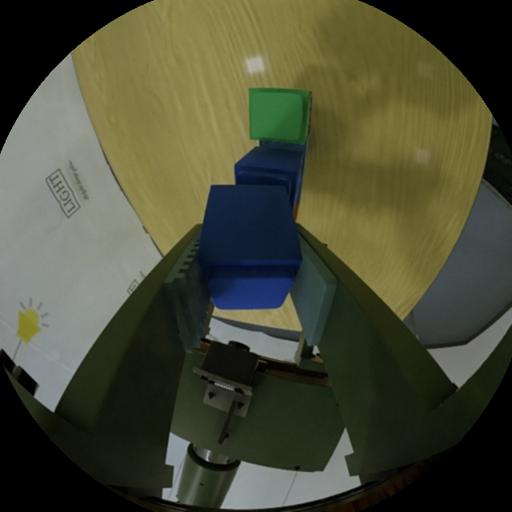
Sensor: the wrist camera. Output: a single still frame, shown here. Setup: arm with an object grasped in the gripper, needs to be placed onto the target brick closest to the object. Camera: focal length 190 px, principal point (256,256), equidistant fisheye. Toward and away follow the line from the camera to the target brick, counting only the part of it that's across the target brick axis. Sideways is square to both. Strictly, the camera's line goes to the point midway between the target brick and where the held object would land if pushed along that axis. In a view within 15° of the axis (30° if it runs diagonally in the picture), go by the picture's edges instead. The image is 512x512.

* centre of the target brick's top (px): (261,199)
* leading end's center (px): (247,212)
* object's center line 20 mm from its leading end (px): (248,244)
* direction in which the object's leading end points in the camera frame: [-0.05, -0.82, 0.58]
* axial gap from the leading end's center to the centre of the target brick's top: 10 mm
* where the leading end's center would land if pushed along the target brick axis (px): (252,202)

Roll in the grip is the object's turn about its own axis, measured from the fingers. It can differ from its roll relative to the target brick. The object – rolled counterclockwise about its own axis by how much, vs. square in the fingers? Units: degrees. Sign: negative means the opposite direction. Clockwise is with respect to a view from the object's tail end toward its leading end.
-1.3

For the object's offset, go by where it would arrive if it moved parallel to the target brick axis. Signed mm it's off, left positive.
3 mm

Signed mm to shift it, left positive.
-3 mm

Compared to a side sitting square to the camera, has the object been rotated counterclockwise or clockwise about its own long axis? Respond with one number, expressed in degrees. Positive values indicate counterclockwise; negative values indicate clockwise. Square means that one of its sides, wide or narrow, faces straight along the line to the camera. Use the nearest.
-2.7

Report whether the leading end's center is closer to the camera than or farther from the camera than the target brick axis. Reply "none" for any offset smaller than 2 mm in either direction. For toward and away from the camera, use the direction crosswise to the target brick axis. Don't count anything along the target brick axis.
farther

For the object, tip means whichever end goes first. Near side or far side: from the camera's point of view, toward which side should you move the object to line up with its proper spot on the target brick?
Near side

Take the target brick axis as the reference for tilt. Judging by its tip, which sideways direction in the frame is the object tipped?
Left

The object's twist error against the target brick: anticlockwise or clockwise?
The twist error is clockwise.

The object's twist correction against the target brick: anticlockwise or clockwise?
The twist correction is anticlockwise.
